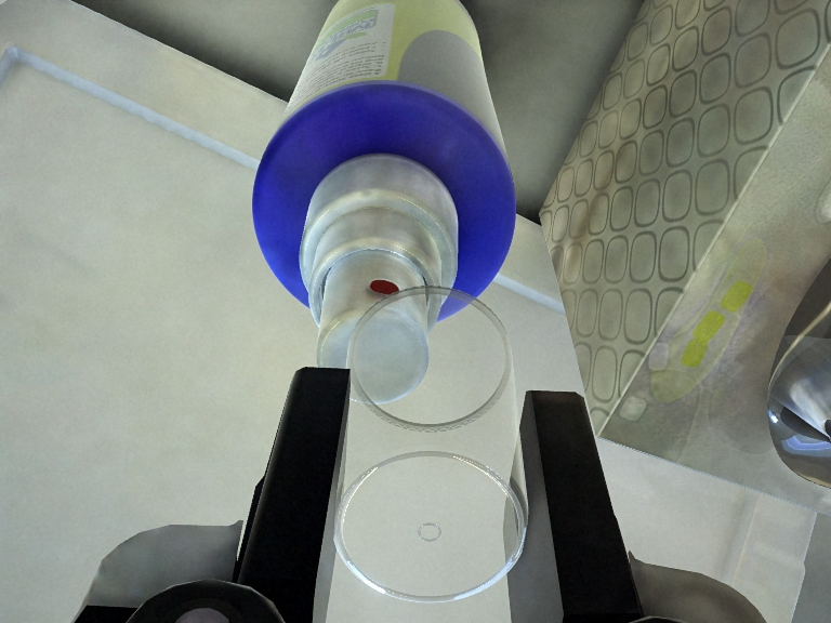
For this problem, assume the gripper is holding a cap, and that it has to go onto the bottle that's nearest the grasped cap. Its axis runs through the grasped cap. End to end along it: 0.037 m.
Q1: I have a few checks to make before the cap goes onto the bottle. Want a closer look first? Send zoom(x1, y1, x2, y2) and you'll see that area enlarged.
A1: zoom(230, 173, 680, 623)
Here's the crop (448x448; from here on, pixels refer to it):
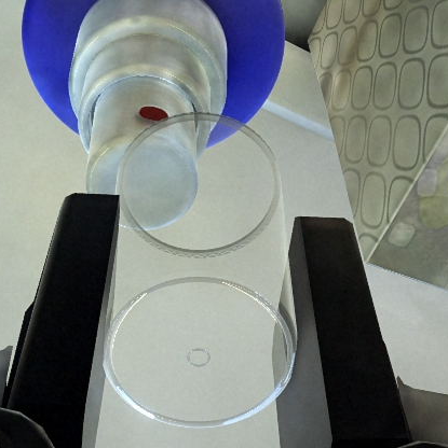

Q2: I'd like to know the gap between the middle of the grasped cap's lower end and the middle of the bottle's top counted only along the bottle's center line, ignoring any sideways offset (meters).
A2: 0.0009

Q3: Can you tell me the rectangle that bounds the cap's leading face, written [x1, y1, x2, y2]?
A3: [117, 112, 280, 254]

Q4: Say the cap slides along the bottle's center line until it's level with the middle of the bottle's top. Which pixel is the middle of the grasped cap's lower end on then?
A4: (198, 182)

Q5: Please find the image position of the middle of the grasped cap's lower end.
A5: (198, 186)

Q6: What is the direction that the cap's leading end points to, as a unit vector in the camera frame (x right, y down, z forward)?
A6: [0.01, -0.44, 0.90]

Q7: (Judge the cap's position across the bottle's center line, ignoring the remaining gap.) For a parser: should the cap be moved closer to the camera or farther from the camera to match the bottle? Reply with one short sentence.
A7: It should be moved farther from the camera.

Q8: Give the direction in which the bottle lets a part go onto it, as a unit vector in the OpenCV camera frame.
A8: [0.01, -0.47, 0.88]

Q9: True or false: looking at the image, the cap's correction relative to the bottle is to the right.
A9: False

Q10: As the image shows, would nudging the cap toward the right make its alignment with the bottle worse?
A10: Yes

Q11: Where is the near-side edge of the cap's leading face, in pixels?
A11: (202, 111)

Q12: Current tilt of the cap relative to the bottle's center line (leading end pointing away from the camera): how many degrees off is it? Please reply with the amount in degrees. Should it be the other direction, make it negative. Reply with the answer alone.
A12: 1.5

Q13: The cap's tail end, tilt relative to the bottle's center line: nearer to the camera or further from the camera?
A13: nearer

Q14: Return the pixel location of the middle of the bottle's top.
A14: (141, 186)

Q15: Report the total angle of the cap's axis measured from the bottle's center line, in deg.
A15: 1.6
